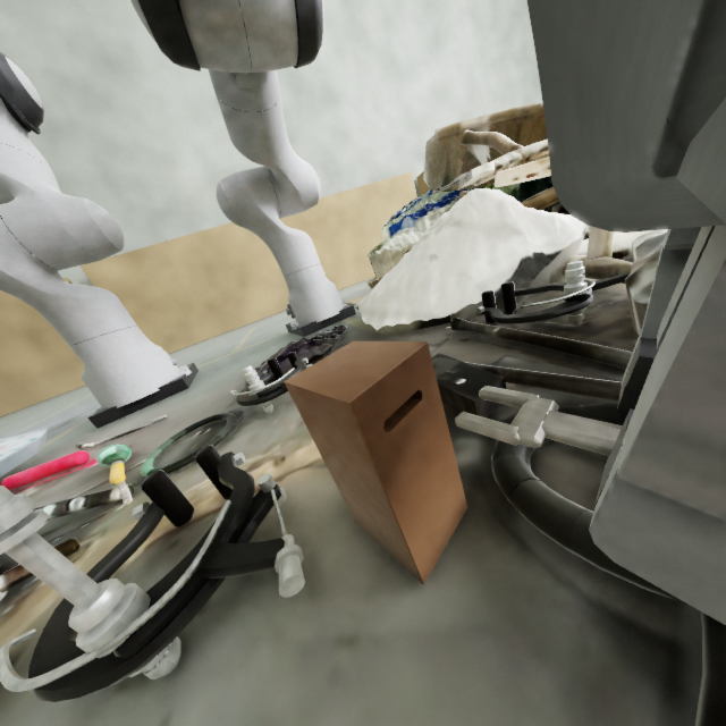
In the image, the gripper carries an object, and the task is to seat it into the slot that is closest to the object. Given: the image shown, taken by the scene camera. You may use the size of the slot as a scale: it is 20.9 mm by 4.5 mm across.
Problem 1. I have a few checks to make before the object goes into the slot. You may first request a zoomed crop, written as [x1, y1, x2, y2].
[280, 150, 650, 520]
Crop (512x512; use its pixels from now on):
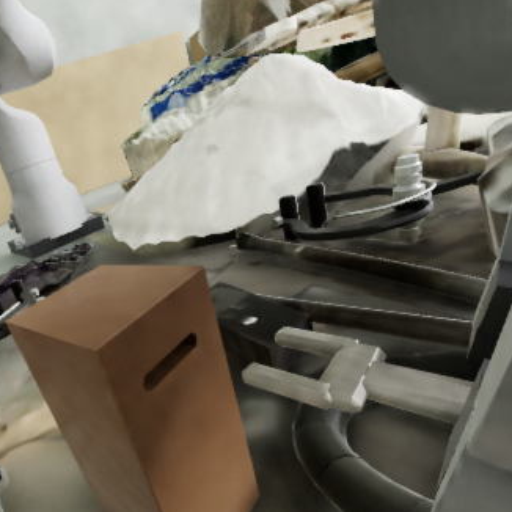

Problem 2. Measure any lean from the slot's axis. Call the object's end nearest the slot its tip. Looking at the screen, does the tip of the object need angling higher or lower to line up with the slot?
Lower

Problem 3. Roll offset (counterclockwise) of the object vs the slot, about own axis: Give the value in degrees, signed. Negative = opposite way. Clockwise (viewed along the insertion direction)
-3

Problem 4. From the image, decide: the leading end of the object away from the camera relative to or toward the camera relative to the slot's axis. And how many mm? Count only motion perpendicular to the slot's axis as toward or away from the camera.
away, 6.6 mm

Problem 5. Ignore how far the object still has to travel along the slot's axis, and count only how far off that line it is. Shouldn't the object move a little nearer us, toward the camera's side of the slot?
Yes

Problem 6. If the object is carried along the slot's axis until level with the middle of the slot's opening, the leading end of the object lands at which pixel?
[193, 338]

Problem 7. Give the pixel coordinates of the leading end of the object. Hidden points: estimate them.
[262, 352]

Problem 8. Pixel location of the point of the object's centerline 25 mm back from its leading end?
[417, 390]

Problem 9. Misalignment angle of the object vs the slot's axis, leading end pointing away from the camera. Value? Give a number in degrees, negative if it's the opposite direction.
-2

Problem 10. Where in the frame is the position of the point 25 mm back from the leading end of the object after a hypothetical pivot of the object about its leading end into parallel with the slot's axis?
[417, 384]

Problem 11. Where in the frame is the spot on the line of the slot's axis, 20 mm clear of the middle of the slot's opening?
[251, 382]

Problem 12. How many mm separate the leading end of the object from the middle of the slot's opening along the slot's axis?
17.9 mm

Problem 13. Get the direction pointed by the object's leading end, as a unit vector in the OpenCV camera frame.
[-0.66, -0.12, 0.74]

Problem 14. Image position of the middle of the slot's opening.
[172, 360]

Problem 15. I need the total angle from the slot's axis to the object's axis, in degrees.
3°
